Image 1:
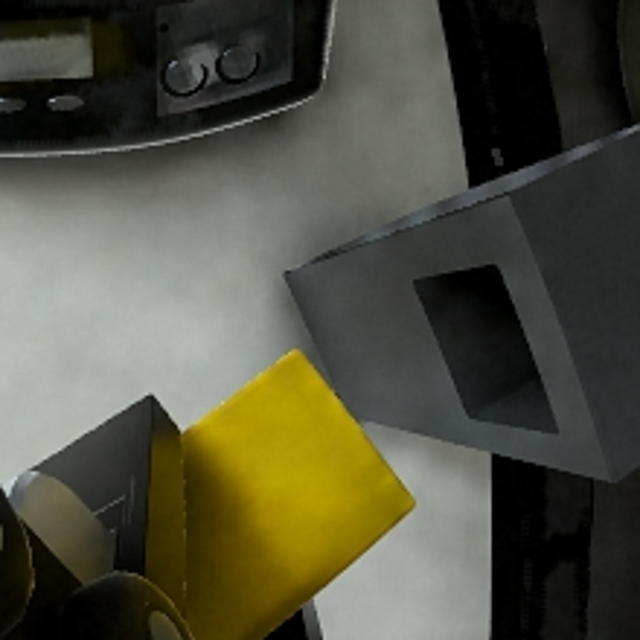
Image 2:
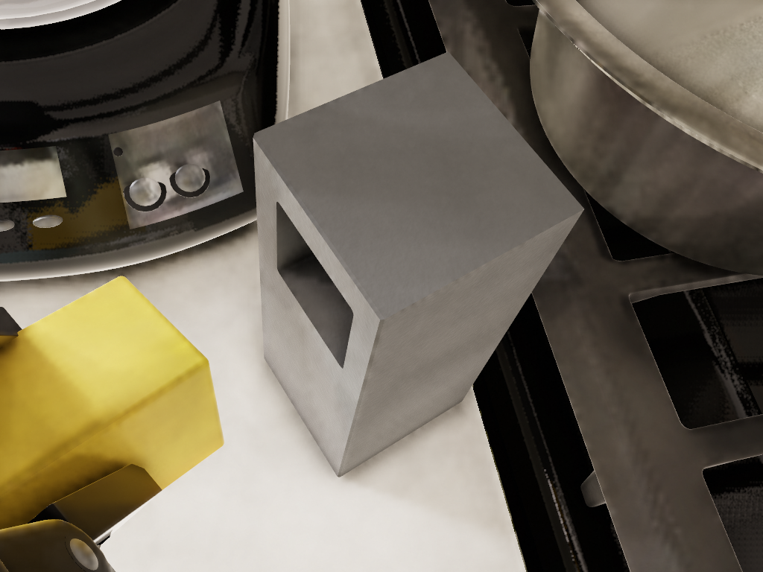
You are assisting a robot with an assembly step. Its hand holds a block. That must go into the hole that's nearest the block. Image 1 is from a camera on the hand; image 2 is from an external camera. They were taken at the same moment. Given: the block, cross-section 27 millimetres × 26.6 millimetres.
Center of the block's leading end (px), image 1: (330, 439)
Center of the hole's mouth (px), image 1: (481, 351)
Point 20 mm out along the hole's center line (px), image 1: (380, 408)
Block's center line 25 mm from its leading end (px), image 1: (196, 545)
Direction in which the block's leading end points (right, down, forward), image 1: [0.79, -0.57, 0.25]
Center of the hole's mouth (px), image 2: (311, 289)
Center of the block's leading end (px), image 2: (176, 360)
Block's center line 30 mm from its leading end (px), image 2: (21, 459)
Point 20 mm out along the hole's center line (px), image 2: (219, 336)
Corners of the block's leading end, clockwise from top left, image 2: (122, 271), (211, 359), (227, 445), (148, 361)
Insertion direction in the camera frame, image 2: [0.83, -0.44, 0.34]
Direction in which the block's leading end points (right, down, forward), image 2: [0.71, -0.49, 0.50]
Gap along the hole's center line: 29 mm
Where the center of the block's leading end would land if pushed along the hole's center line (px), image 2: (312, 290)
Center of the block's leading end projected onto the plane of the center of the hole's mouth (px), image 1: (483, 353)
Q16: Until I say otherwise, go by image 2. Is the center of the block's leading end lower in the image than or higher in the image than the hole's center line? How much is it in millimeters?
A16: 0 mm
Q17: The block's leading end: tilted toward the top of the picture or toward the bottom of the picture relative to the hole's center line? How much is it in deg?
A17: Up, 5°
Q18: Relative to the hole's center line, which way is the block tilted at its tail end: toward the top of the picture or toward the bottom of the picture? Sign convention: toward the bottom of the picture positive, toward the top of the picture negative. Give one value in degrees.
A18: 5
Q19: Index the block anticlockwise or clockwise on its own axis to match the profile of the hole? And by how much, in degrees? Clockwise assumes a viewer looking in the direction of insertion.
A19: Clockwise, 14°
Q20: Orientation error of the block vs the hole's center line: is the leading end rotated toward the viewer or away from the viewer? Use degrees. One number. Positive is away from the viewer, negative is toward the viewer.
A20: 10
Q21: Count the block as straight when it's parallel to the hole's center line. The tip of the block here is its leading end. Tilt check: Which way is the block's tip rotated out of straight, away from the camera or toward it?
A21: The tip is rotated 10° away from the camera.
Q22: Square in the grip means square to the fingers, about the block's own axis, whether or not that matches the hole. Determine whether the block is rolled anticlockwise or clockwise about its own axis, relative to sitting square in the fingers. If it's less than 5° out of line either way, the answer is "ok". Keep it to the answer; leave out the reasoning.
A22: Anticlockwise
